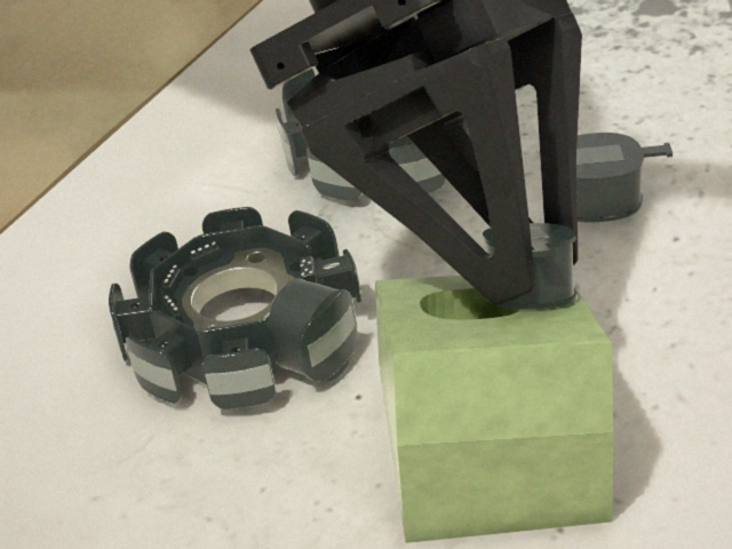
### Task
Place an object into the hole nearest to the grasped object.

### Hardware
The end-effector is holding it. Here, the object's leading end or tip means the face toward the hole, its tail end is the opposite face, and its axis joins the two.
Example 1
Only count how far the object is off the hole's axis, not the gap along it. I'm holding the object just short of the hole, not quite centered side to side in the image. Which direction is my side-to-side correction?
Leftward.

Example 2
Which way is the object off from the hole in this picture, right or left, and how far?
Right, 18.7 mm

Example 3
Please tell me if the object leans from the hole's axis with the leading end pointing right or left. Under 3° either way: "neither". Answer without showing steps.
neither

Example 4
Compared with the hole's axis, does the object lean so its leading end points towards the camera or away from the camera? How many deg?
2° towards

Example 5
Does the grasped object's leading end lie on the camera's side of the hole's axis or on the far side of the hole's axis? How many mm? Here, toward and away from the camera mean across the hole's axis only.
4.8 mm to the far side

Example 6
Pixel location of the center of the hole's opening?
(471, 303)

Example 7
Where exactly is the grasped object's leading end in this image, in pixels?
(530, 296)

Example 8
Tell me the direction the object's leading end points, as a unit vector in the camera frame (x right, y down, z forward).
[0.05, 0.97, 0.22]

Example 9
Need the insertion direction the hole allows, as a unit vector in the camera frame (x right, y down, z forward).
[0.05, 0.97, 0.25]

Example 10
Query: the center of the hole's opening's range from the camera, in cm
59.4 cm

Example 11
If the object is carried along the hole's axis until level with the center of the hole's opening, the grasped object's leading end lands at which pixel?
(530, 297)

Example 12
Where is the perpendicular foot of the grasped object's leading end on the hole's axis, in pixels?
(471, 302)
